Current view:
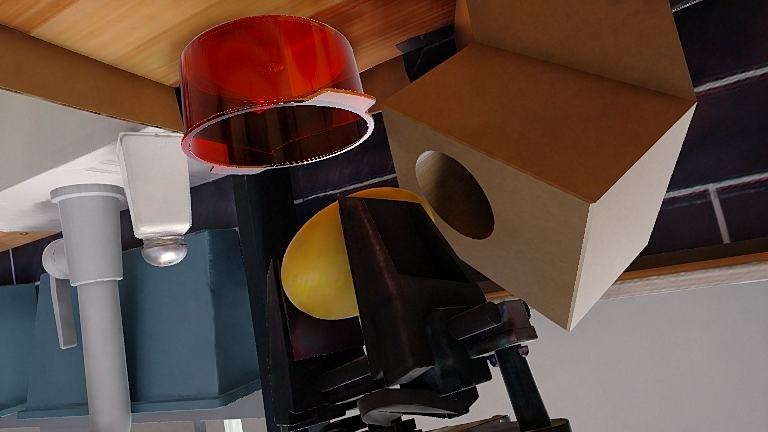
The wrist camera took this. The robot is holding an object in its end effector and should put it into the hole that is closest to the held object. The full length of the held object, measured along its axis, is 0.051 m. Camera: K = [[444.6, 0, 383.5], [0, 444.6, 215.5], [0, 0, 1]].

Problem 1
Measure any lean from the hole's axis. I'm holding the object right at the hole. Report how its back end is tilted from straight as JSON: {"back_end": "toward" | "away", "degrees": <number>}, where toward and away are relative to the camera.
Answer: {"back_end": "away", "degrees": 3}
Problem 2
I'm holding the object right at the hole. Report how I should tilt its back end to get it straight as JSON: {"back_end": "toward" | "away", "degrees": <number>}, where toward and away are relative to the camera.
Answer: {"back_end": "toward", "degrees": 3}
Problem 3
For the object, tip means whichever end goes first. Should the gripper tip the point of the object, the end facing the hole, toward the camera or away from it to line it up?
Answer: Away from it
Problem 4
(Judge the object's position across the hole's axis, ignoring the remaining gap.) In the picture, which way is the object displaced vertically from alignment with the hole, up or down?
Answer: Up
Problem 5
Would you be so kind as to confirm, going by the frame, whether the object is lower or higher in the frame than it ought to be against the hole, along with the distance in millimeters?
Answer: Higher, 2.7 mm
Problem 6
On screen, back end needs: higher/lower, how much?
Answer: Lower, 6°
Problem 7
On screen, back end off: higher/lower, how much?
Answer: Higher, 6°
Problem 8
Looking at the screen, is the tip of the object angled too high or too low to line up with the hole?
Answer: Too low
